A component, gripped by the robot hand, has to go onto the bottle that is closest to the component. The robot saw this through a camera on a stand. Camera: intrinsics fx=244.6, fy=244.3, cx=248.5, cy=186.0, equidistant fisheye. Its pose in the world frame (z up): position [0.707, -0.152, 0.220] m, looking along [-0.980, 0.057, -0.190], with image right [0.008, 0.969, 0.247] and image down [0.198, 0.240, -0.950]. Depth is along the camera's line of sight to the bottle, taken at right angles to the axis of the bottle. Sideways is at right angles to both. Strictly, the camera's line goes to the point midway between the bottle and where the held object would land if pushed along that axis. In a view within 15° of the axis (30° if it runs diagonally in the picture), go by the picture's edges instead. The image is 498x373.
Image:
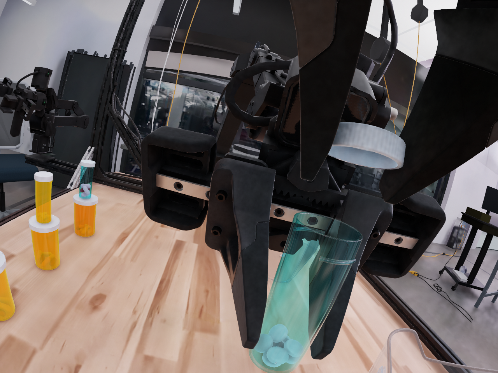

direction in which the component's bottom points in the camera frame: [-0.24, 0.97, 0.01]
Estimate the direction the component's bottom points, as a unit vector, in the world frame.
[0.18, 0.00, -0.98]
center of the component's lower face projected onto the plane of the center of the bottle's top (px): [339, 227]
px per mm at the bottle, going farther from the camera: 0.8
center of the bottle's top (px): [329, 225]
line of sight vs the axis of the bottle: 76°
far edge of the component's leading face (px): [358, 165]
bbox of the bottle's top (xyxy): [294, 211, 363, 241]
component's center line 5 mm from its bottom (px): [364, 142]
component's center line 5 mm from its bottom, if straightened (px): [365, 142]
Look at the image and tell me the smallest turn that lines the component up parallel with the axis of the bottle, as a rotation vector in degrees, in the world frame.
[0, 10, 0]
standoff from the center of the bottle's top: 22.4 mm
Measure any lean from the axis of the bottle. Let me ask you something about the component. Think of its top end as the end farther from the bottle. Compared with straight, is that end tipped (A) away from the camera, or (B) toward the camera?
A
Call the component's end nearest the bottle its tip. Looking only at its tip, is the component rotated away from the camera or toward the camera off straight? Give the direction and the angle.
Toward the camera, 9°
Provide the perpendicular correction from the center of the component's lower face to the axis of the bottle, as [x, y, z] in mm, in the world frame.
[0.2, -3.7, 0.0]
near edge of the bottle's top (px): [324, 234]
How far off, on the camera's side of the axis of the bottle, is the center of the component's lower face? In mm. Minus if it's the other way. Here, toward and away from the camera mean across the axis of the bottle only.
-1.8
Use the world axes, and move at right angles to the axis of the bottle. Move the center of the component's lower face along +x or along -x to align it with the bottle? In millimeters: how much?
+x, 0.2 mm
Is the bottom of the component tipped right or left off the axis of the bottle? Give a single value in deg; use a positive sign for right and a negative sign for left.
4
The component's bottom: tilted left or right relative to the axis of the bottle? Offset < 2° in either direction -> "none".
right
